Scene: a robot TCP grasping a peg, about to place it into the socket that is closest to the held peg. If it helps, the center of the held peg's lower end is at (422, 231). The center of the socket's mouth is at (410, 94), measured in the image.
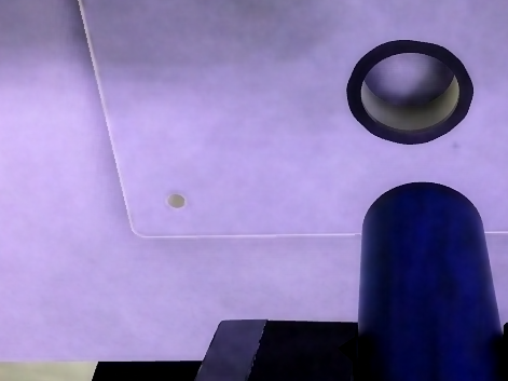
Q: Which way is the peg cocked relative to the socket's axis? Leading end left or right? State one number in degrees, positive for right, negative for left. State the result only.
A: 1
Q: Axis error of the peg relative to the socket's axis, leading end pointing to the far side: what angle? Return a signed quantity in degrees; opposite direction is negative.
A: 7
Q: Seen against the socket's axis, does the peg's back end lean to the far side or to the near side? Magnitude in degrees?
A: 7° to the near side
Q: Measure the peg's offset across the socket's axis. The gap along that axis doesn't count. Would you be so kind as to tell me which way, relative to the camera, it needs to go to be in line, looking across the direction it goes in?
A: Away from the camera
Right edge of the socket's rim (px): (459, 91)
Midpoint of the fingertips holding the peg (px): (430, 377)
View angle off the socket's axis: 36°
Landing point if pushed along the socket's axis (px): (412, 80)
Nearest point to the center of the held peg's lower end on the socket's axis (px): (419, 247)
